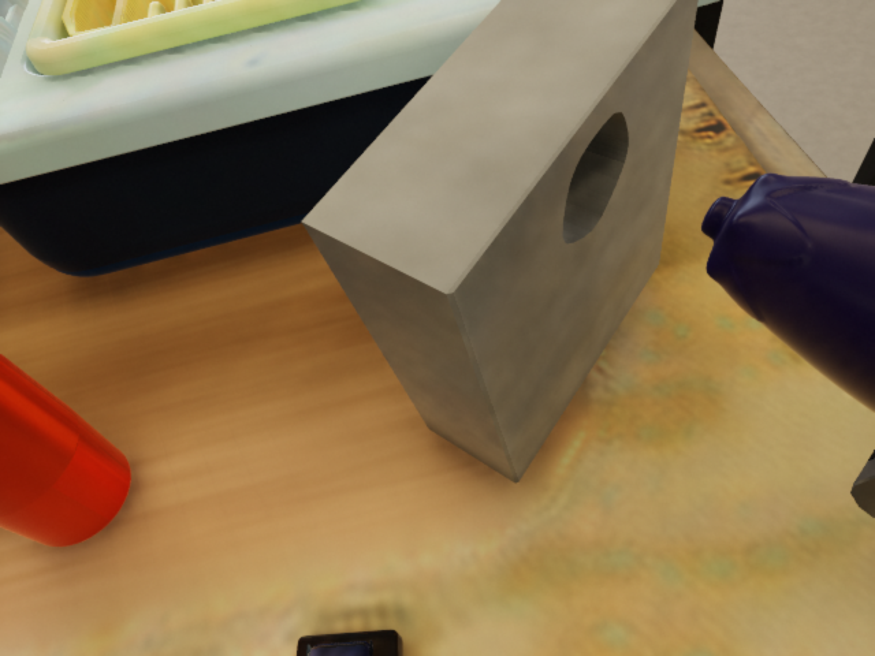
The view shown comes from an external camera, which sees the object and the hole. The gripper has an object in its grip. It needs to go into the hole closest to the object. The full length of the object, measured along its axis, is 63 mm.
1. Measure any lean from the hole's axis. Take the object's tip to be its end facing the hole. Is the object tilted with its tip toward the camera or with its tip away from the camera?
It's tilted 4° with its tip toward the camera.
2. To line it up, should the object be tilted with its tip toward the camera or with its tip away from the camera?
Tilt it 4° with its tip away from the camera.
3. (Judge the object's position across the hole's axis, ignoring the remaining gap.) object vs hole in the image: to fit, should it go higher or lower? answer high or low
low
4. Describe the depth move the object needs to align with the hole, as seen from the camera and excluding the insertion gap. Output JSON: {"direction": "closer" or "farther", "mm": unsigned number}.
{"direction": "farther", "mm": 1.3}
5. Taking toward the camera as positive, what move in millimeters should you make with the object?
-1.3 mm
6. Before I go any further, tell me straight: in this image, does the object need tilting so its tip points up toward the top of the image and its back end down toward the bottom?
No
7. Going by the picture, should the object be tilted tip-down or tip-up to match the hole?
tip-down
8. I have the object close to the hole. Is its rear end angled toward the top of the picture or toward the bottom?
Bottom
